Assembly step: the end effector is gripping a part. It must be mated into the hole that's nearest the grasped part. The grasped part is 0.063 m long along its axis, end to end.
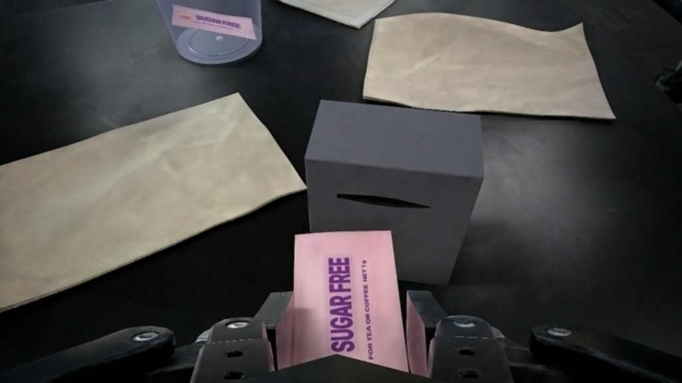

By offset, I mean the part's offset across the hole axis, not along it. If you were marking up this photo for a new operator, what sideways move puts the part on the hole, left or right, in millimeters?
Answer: Right, 13.5 mm
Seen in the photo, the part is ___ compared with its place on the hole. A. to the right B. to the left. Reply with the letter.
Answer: B
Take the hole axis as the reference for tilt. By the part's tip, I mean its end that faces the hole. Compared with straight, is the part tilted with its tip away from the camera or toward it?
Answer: It's tilted with its tip toward the camera.
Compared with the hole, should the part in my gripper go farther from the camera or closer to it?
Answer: It should go farther from the camera.
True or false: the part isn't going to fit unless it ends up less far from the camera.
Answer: False
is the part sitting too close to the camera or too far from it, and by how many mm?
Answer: too close to the camera, 6.7 mm
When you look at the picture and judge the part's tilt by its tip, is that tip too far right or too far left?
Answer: The tip is too far left.
